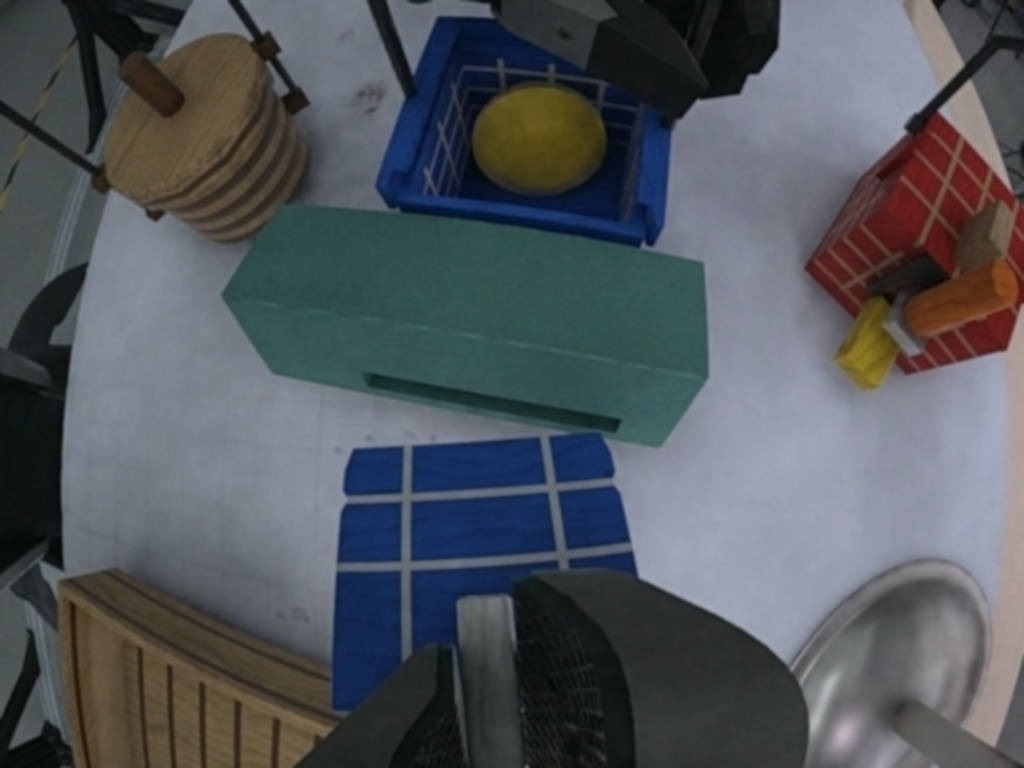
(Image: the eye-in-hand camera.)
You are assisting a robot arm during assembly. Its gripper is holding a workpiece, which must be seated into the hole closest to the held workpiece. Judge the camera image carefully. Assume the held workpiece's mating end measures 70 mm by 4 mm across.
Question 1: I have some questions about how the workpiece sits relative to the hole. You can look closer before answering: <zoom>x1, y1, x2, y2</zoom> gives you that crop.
<zoom>210, 228, 750, 768</zoom>
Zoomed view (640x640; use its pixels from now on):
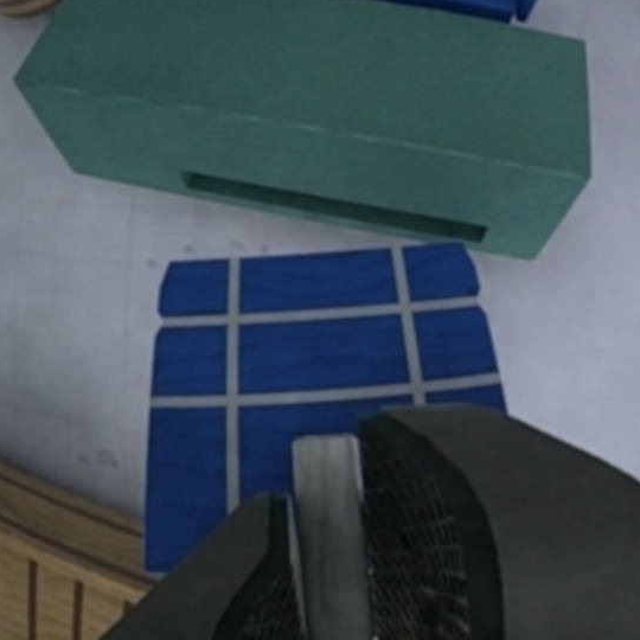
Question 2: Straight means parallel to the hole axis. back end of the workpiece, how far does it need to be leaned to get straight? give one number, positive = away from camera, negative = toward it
+13°
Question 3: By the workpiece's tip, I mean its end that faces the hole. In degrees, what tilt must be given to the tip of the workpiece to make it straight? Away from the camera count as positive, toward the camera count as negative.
-13°
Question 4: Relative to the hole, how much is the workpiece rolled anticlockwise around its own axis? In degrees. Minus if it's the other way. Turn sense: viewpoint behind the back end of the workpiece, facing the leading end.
1
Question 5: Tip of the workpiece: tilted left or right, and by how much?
Left by 14°
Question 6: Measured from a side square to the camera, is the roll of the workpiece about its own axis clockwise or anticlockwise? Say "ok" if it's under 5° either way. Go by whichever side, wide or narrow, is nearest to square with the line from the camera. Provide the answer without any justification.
ok
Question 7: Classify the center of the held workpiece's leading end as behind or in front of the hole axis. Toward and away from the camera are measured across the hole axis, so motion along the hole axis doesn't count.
in front
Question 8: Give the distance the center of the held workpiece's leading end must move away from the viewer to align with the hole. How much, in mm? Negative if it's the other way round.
1.9
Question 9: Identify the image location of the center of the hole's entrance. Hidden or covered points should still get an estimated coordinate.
(328, 206)
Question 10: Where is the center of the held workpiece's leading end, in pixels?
(315, 256)
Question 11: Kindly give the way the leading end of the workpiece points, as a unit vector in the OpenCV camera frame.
[-0.09, -0.76, 0.64]
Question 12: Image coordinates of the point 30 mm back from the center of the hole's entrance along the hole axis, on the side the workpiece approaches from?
(299, 326)
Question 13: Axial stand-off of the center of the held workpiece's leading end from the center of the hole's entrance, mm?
13.9 mm
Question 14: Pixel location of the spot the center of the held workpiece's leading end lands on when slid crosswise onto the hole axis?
(315, 259)
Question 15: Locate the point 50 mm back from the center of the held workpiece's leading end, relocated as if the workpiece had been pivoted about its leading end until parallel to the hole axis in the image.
(262, 478)
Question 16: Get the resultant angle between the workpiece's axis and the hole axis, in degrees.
19°
